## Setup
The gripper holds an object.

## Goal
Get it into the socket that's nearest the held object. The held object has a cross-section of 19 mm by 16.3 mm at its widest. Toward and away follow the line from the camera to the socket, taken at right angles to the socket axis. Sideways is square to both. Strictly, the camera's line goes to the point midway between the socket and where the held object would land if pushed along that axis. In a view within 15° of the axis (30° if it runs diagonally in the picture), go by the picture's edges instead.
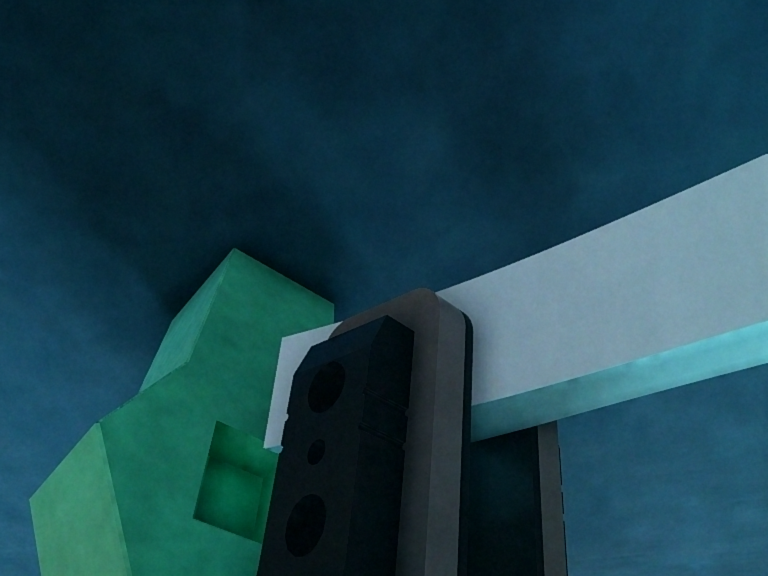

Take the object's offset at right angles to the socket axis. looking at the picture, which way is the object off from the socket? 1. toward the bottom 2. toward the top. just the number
2

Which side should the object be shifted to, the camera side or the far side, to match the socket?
The far side, 0.8 mm.

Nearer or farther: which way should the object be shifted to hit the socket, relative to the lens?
Farther

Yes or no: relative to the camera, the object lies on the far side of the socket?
No

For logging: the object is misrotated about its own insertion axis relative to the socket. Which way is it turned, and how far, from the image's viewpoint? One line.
counterclockwise 7.5 degrees

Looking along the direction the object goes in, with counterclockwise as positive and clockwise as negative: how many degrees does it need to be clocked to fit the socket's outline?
-7.5°

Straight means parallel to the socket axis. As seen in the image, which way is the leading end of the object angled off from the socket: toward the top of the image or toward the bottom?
top

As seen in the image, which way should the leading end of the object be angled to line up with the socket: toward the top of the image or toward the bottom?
bottom

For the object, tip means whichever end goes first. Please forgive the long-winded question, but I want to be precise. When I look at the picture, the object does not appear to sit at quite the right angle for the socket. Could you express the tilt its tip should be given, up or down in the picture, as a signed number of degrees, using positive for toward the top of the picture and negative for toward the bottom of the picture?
-14.2°
